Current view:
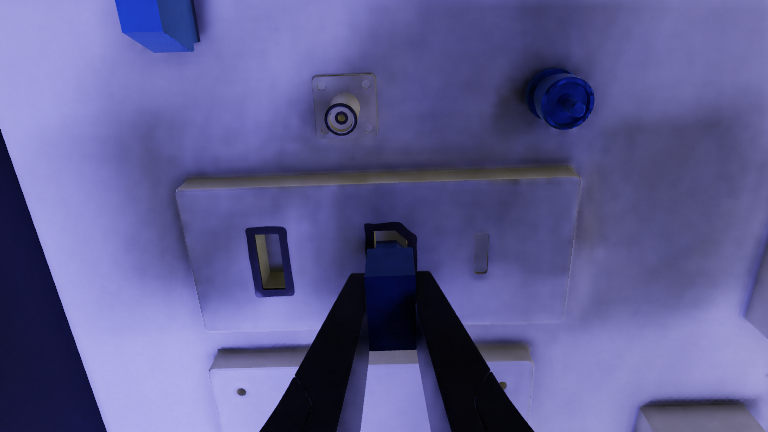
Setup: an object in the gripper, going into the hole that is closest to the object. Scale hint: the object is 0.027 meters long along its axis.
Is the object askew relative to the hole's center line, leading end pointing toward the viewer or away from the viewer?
away
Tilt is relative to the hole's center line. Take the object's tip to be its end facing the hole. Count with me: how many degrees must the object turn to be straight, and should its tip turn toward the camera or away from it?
4 degrees, toward the camera.
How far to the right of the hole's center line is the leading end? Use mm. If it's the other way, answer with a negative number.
0
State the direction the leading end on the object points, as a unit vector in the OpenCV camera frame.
[0.01, -0.34, 0.94]
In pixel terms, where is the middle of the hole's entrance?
(391, 257)
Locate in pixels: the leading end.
(390, 266)
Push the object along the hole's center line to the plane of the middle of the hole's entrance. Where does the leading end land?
(390, 255)
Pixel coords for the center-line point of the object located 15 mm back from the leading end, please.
(391, 291)
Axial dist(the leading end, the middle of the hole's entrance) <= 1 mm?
no
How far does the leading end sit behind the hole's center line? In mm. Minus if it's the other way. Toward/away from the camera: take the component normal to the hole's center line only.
-1
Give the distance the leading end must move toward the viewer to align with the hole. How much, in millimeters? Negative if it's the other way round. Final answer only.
-1
